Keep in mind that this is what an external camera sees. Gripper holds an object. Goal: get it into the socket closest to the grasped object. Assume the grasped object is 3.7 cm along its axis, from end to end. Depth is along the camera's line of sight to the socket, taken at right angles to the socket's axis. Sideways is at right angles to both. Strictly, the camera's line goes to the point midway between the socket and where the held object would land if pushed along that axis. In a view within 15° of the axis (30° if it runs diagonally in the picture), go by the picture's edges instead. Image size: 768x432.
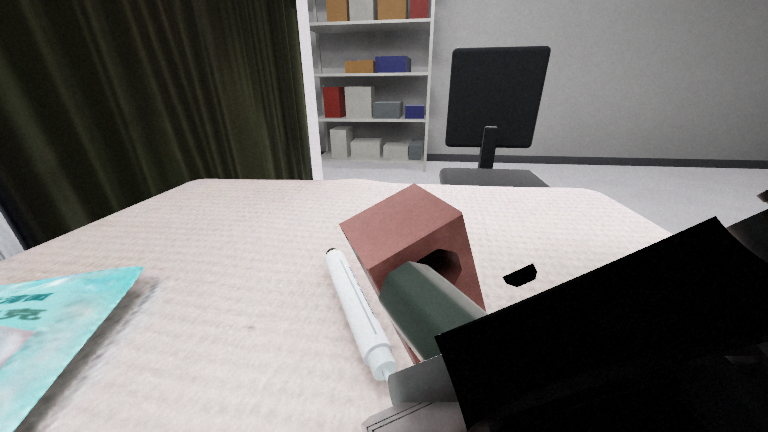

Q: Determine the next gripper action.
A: Tilt the object's back end 4.8 degrees left and 7.8 degrees away from the camera, pivoting on its leading end. Move the object 8 mm right and 5 mm away from the camera. Then slide it straight in.
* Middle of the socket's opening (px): (435, 276)
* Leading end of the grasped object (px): (408, 290)
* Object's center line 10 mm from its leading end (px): (428, 312)
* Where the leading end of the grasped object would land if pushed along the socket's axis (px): (403, 284)
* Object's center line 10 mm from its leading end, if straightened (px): (428, 318)
